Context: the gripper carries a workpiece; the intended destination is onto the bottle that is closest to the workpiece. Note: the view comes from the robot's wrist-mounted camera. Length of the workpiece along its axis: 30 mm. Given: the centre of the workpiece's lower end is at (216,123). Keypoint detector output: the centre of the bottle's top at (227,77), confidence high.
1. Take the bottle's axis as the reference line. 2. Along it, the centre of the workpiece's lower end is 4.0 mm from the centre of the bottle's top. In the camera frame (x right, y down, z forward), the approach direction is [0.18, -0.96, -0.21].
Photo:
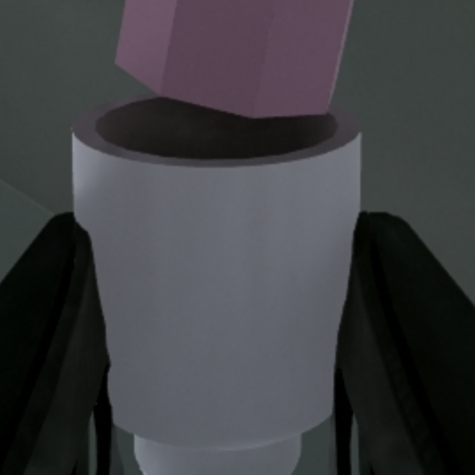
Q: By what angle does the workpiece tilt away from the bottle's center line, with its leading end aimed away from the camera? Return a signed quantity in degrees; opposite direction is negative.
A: +3
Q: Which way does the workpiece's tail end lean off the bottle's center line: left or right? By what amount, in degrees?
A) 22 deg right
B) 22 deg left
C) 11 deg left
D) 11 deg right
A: D
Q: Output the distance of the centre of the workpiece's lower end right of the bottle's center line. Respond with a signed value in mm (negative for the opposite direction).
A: -0.2
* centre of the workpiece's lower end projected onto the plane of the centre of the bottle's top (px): (225,77)
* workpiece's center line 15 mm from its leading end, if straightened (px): (184,288)
